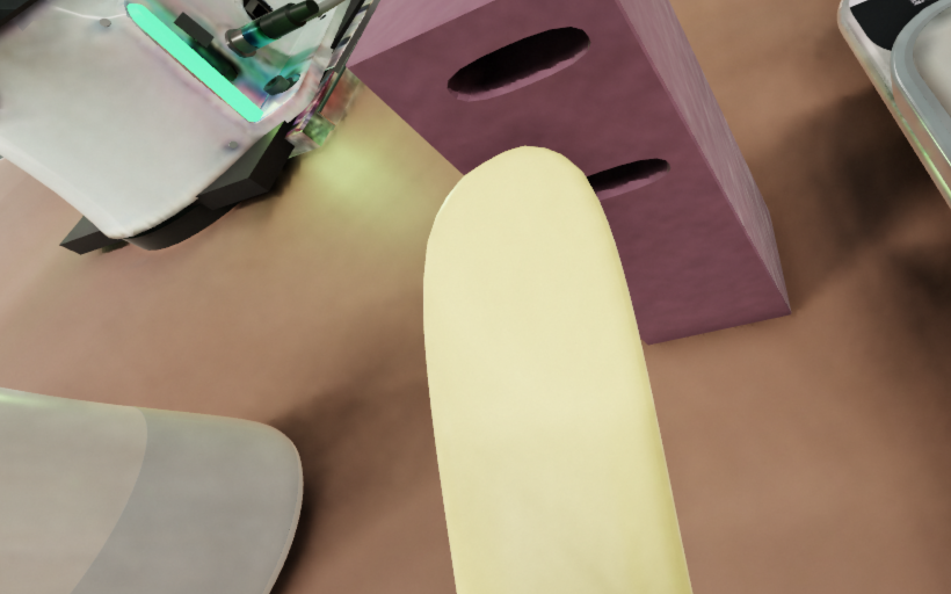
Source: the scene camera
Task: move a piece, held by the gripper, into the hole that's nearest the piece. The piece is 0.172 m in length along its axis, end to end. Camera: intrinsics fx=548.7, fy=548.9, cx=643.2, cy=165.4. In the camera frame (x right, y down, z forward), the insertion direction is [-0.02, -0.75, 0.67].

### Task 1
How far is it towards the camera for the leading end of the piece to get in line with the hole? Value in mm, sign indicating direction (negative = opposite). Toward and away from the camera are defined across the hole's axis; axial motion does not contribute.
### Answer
-0.4
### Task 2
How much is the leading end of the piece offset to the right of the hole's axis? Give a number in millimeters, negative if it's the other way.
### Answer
-0.1
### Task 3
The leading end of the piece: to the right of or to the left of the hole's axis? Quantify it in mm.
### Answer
Left, 0.1 mm
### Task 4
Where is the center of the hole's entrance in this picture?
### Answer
x=516, y=66
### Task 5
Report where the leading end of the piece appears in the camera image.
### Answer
x=496, y=159
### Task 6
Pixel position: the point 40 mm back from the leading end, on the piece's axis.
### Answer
x=557, y=536
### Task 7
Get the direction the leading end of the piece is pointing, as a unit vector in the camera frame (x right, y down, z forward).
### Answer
[-0.28, -0.77, 0.57]
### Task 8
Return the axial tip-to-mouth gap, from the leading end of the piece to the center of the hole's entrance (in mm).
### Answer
18.9 mm
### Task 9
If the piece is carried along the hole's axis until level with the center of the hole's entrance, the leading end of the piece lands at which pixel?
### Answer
x=516, y=64
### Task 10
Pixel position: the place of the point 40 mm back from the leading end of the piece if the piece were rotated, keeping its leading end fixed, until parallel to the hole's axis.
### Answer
x=412, y=555
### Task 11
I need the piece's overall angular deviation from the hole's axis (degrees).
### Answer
16 deg
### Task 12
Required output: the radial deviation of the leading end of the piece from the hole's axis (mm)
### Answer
0.4 mm
